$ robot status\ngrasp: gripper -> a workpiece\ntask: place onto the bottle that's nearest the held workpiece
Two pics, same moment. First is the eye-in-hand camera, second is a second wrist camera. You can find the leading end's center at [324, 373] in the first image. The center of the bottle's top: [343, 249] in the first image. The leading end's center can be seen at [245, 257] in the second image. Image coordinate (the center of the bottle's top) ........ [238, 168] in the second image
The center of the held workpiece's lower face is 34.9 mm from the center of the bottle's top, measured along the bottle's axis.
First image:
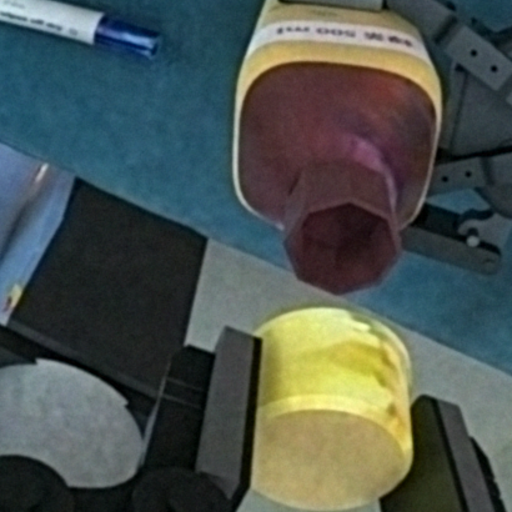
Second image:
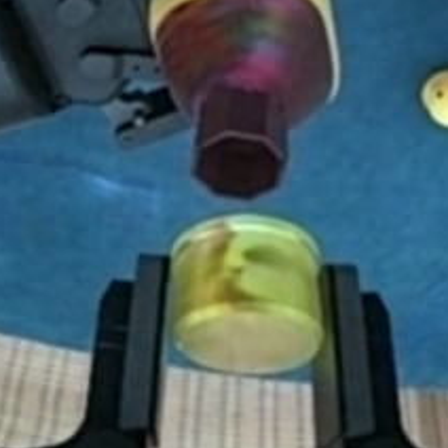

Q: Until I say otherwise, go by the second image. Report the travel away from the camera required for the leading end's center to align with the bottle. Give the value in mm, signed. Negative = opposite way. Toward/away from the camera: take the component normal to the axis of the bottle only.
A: 6.4

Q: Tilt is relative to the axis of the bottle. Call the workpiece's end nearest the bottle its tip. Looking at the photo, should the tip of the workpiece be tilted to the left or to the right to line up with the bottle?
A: To the right.

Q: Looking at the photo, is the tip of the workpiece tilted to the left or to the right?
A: To the left.

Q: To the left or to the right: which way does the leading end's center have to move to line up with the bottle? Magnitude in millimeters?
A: left, 2.8 mm
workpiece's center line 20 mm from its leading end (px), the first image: [323, 453]
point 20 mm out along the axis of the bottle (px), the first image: [347, 304]
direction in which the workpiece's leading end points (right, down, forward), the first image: [0.00, -0.61, 0.79]
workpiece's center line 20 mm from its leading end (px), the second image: [246, 335]
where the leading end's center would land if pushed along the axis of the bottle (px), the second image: [249, 152]
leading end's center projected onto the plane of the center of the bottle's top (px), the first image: [322, 267]

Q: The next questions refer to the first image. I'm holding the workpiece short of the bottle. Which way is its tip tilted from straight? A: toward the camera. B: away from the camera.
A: B

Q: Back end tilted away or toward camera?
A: toward
